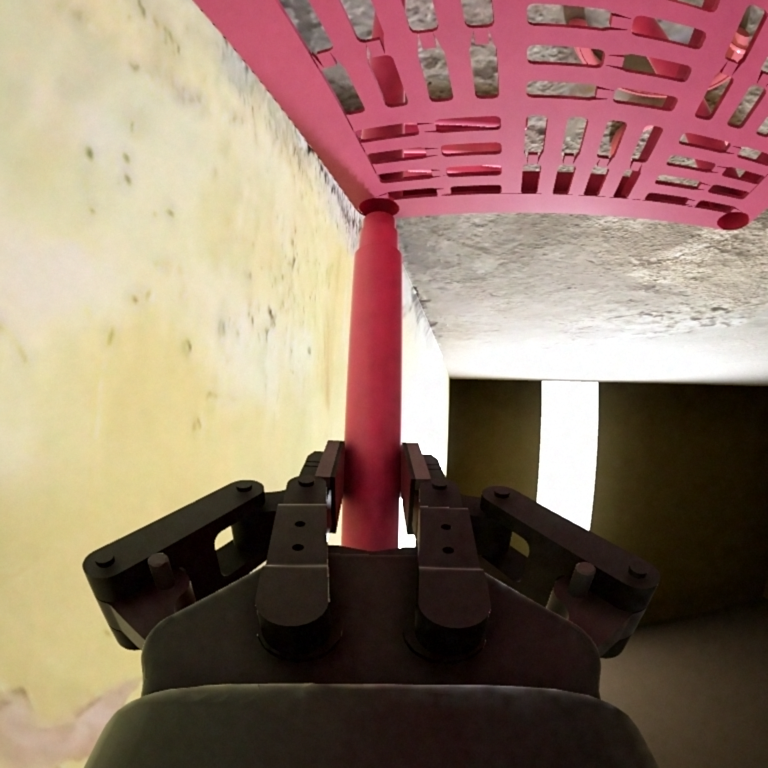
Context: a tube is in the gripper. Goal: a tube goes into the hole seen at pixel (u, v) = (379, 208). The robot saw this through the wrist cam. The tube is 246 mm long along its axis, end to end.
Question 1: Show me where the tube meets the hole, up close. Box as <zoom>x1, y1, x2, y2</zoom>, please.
<zoom>280, 160, 460, 340</zoom>
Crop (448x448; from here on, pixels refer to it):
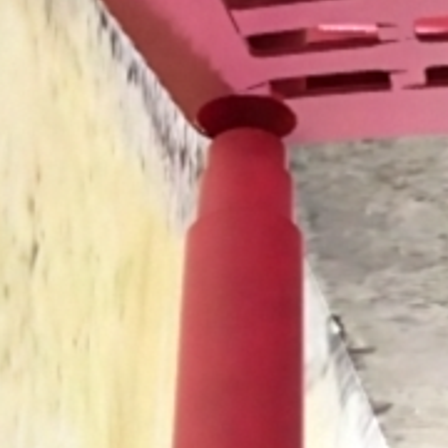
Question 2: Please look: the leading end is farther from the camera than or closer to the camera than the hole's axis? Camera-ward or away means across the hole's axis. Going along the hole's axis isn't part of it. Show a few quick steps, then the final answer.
Leading end at [247, 155], hole at [246, 119]
Gap along the axis ≈ 2.8 mm
Pushed straight in, it lands at [247, 144]
Its miss has a component of 24.7 px farther from the camera
Scale that way ≈ 2.25 px/mm
Offset = 24.7 / 2.25 = 11.0 mm
So: farther
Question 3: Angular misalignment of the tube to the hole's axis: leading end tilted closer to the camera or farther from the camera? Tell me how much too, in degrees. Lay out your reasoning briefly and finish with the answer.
If it were straight, the tube would be seen about 61° from end-on
It's seen about 49° from end-on
Its tail end leans 61 - 49 = 12° closer to the camera, so its leading end points farther from the camera
So: 12 deg farther
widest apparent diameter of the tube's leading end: 82 px
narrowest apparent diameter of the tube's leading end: 53 px
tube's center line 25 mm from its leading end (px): [244, 244]
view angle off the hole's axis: 59 deg
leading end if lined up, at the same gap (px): [246, 130]
